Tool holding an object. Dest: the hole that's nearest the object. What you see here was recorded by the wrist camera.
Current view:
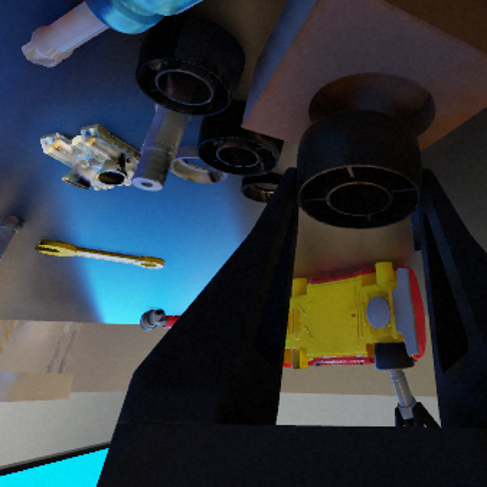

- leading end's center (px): (358, 149)
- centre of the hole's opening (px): (371, 115)
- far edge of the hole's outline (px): (370, 148)
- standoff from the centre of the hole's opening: 9.9 mm
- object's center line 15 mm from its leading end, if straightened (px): (358, 184)
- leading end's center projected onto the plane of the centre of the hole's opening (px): (359, 128)
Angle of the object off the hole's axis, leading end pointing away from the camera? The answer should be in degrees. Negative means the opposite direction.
+7
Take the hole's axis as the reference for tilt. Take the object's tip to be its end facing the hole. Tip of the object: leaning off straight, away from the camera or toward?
Away
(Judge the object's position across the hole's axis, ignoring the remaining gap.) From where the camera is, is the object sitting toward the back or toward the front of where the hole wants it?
back
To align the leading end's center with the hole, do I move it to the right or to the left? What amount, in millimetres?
5.0 mm right
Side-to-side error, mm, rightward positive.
-5.0 mm
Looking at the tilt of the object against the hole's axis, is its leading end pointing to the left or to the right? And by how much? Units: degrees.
1 degree left
